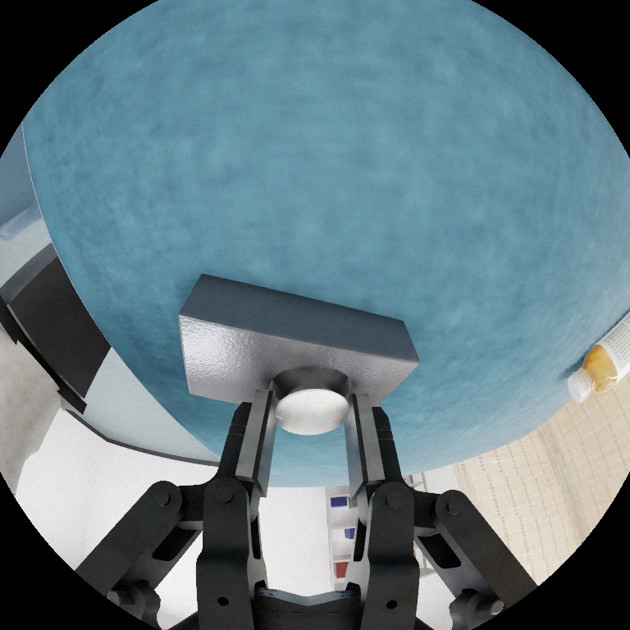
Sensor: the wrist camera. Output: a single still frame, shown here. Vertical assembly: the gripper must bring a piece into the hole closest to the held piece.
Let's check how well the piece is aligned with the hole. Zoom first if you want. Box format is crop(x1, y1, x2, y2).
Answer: crop(230, 280, 390, 440)
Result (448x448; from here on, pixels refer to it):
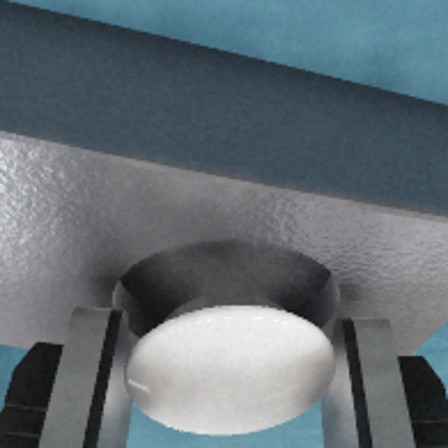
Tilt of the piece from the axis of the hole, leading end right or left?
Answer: left
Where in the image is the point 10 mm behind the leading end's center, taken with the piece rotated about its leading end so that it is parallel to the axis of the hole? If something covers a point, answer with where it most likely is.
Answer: [228, 401]
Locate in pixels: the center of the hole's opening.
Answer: [226, 307]
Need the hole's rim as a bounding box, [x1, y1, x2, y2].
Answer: [112, 239, 339, 357]
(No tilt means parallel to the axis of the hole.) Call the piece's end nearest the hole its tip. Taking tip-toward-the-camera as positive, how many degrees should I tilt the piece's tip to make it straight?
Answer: 11 degrees
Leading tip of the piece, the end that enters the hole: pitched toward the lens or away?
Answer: Away
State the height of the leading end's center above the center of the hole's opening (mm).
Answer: 4.8 mm
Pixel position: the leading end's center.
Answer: [226, 337]
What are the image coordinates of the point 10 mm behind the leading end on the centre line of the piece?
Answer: [232, 394]
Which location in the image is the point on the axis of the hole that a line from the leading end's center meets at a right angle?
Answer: [227, 335]
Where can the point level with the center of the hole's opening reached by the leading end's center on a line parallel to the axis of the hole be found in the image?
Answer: [225, 309]
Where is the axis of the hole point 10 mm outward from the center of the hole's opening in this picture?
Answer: [228, 368]
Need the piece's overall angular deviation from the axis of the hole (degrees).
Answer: 11°
